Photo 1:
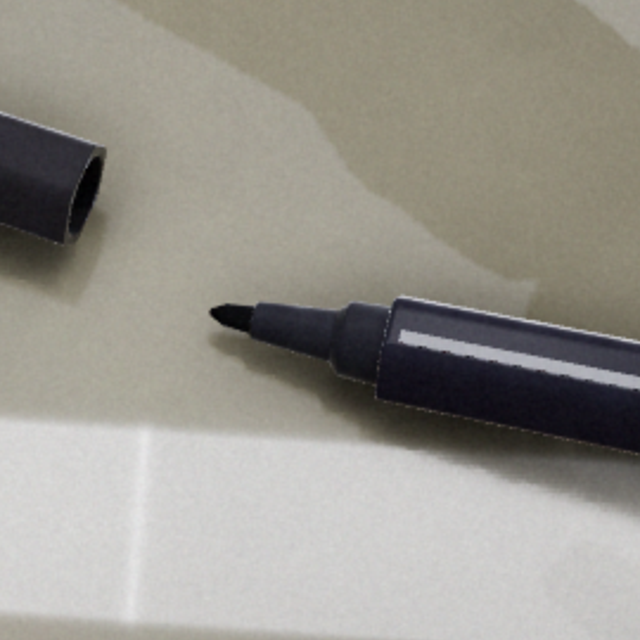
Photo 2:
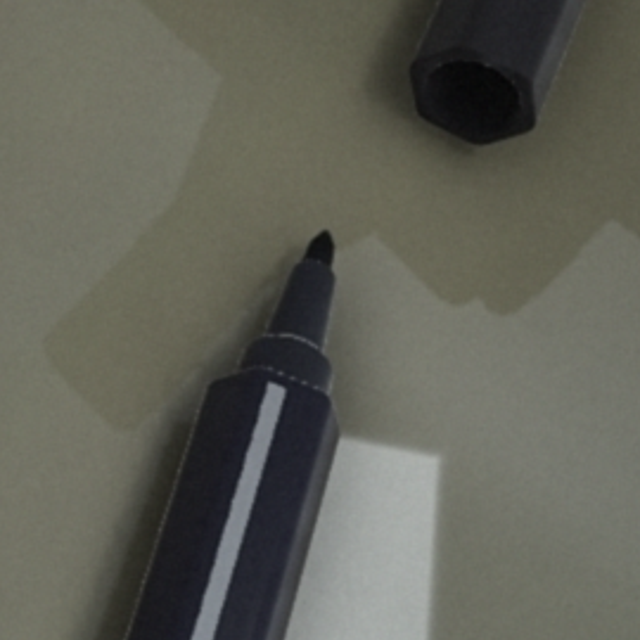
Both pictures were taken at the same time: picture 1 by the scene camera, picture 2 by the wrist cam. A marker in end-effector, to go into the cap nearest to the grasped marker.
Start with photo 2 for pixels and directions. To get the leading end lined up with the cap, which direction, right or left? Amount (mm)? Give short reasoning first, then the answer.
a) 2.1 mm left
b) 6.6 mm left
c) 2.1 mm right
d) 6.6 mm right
Leading end at (326, 230), cap at (471, 99)
Gap along the axis ≈ 15.5 mm
Pushed straight in, it lands at (391, 85)
Its miss has a component of 79.1 px left
Scale that way ≈ 12.0 px/mm
Offset = 79.1 / 12.0 = 6.6 mm
Answer: d
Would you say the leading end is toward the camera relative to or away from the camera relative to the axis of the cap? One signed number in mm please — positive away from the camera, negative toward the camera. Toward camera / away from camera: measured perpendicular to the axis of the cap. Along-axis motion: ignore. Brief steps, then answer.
Photo 2: leading end at (326, 230), cap at (471, 99)
Photo 1: leading end at (208, 311), cap at (85, 195)
Let g be the gap along the axis, d the offset away from photo 2's camera, and s the offset to the right in photo 2
s ≈ -6.6 mm
In photo 2 it looks 13.0 mm out along the axis: 0.76 g + 0.64 d + 0.02 s = 13.0
In photo 1 it looks 15.0 mm out along the axis: 0.97 g + 0.21 d + 0.08 s = 15.0
Solving: g = 15.6 mm, d = 2.0 mm
Answer: 2.0
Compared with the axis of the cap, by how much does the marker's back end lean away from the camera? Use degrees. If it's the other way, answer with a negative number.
-5
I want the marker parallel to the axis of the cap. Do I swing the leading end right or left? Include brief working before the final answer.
Leading end at (326, 230)
30 mm back along its center line: (233, 546)
If it were straight, that would be at (187, 544)
The difference has a component of 43.7 px right
At about 13.41 px/mm, that's 43.7 / 13.41 = 3.3 mm
Its back end leans asin(3.3 / 30) = 6° that way, so its leading end points left
Answer: Right
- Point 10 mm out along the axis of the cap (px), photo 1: (179, 227)
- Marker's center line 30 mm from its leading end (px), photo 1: (517, 372)
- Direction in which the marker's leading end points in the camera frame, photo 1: [-0.96, -0.19, 0.22]
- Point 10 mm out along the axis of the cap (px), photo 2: (431, 193)
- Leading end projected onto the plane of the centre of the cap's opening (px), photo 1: (62, 261)
